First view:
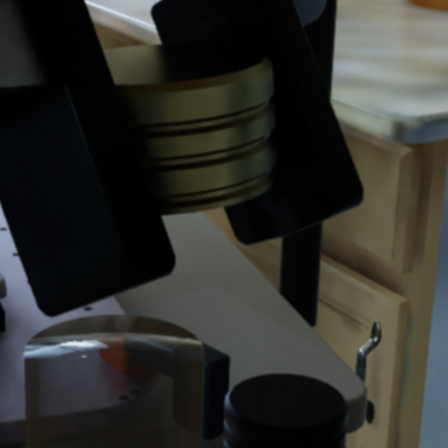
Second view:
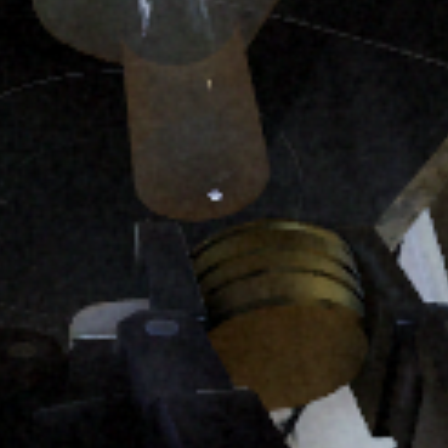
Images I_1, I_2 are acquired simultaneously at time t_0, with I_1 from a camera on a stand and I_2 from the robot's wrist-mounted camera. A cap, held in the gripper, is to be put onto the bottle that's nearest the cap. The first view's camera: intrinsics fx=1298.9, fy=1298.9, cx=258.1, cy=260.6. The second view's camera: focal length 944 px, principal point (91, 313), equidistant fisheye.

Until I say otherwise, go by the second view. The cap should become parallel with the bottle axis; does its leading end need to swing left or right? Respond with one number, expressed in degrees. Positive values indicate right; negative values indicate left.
-0.3
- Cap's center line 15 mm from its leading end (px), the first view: (155, 74)
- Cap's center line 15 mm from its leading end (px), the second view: (277, 353)
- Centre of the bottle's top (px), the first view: (114, 351)
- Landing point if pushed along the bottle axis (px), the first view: (161, 335)
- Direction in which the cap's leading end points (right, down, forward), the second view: [-0.01, -0.79, 0.62]

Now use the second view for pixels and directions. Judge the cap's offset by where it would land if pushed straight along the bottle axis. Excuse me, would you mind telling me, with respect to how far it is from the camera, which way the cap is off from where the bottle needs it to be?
Too far from the camera
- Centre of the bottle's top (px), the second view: (202, 178)
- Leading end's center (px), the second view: (265, 281)

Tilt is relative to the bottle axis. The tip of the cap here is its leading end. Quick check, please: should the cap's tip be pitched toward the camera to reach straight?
Yes

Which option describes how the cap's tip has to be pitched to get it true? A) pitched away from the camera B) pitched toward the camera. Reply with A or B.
B

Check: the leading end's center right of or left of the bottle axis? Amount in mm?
Right, 8.1 mm

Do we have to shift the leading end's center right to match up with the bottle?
No
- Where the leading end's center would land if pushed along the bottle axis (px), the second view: (247, 179)
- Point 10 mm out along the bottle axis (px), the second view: (208, 222)
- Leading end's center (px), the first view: (163, 184)
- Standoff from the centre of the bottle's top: 22.6 mm
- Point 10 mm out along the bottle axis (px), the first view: (114, 284)

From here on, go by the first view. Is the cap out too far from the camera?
Yes
